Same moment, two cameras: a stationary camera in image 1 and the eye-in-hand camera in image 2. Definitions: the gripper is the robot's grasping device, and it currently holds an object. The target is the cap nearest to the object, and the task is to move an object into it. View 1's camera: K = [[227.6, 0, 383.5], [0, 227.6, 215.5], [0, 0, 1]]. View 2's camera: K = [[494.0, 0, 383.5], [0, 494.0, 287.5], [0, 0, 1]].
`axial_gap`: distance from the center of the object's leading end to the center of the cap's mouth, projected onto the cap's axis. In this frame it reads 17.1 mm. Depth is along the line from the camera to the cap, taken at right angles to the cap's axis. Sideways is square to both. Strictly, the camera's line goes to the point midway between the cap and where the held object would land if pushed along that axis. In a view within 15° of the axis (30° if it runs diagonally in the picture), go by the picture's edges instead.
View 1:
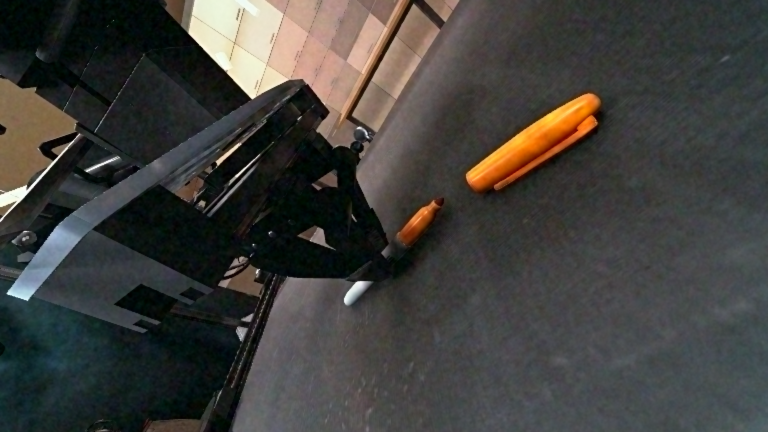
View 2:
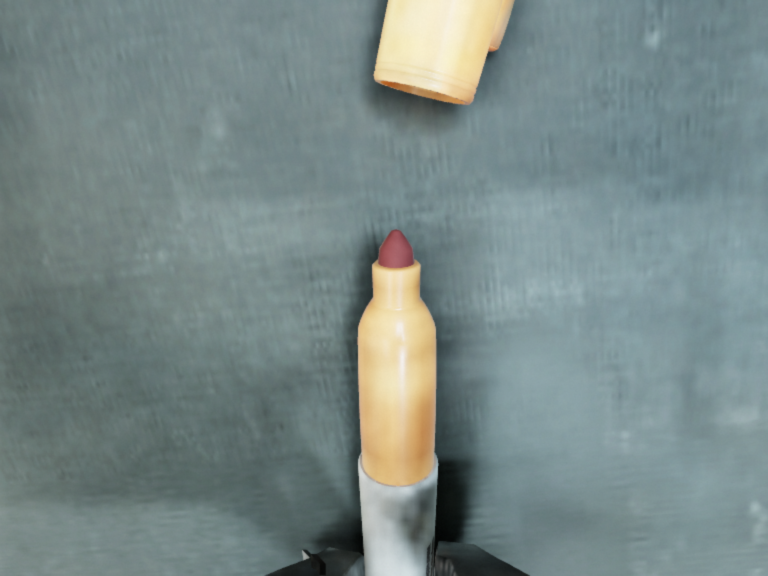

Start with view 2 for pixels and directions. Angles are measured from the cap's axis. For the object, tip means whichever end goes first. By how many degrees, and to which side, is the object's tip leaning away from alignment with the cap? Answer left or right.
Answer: 14 degrees, left
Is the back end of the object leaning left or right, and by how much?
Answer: Right, 14°
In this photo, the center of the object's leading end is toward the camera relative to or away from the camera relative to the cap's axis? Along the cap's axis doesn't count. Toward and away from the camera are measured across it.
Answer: Toward
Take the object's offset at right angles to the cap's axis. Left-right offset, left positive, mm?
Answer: -0.9 mm
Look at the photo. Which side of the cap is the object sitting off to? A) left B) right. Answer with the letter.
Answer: B
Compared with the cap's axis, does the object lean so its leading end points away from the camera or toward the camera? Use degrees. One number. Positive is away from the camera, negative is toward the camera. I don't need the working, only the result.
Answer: -4
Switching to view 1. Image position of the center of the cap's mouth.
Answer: (474, 183)
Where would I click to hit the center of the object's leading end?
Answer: (443, 197)
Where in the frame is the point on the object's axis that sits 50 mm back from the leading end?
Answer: (394, 251)
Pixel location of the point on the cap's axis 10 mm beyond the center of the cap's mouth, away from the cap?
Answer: (459, 193)
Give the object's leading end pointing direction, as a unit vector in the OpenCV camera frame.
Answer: [0.51, -0.67, -0.54]
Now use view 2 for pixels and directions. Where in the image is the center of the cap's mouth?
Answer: (422, 92)
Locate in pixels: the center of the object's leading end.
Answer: (395, 229)
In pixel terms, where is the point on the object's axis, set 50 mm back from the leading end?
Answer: (398, 524)
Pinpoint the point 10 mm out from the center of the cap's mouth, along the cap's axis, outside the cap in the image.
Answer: (403, 170)
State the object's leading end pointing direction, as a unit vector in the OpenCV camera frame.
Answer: [-0.02, -0.94, -0.35]
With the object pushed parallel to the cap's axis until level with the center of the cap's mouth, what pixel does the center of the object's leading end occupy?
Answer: (430, 91)
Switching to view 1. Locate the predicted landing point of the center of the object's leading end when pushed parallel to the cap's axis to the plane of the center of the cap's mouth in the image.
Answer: (468, 179)
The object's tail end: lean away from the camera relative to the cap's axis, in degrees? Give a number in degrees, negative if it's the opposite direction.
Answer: -9
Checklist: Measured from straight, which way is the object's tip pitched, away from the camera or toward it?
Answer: The tip is pitched 9° away from the camera.
